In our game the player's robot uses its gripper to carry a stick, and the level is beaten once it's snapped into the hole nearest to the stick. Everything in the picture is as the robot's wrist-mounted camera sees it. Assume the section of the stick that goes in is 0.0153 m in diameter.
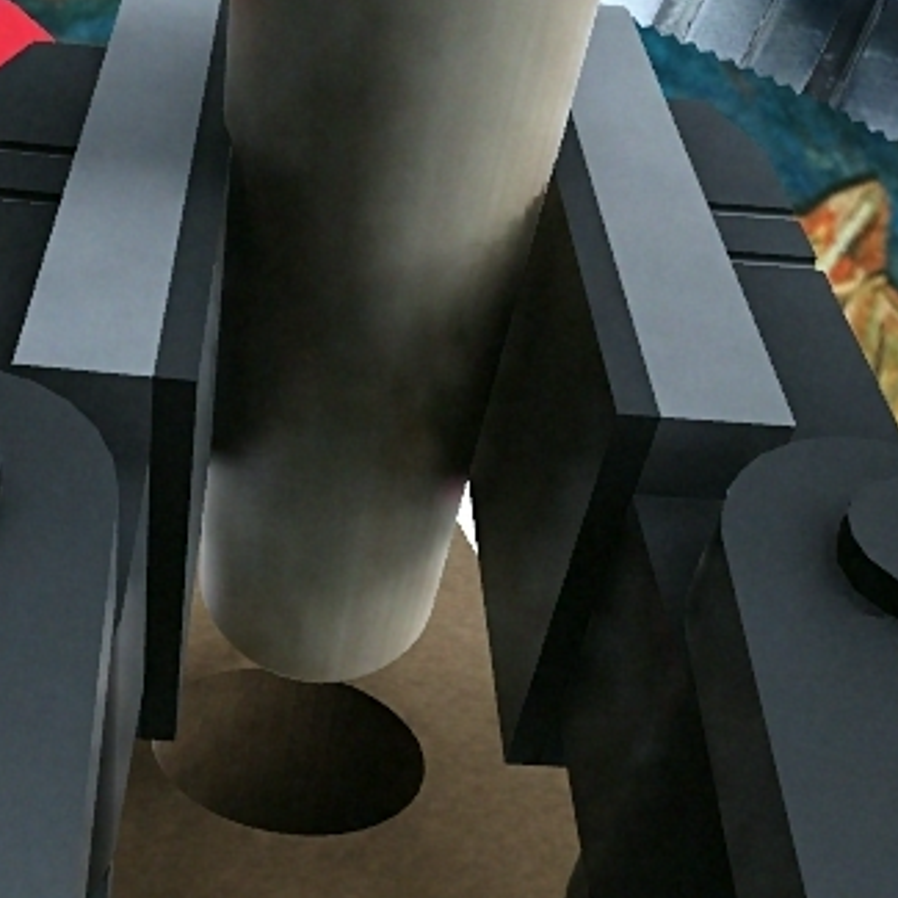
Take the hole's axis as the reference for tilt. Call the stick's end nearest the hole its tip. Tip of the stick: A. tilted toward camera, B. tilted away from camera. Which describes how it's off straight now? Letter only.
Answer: B
